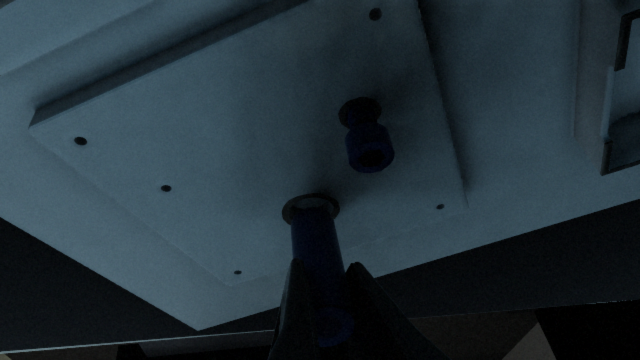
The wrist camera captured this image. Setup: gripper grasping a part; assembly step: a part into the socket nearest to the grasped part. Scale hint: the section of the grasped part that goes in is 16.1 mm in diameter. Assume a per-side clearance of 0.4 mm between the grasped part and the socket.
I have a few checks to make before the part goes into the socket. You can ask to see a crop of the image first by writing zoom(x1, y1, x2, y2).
zoom(180, 80, 460, 360)
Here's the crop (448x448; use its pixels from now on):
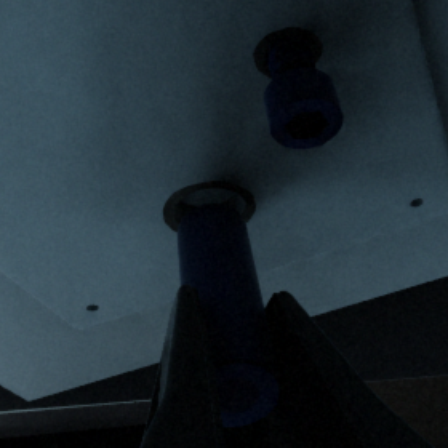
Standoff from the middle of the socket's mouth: 0.0059 m
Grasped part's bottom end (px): (211, 231)

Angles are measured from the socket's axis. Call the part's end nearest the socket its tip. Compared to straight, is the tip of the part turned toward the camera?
No

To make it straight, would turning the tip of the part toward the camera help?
Yes
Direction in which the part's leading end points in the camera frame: [-0.10, -0.48, 0.87]
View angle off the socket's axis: 53°
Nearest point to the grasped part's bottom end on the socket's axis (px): (212, 231)
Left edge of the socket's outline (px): (173, 215)
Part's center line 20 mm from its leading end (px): (220, 286)
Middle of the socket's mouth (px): (210, 211)
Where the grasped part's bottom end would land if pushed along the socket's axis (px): (209, 211)
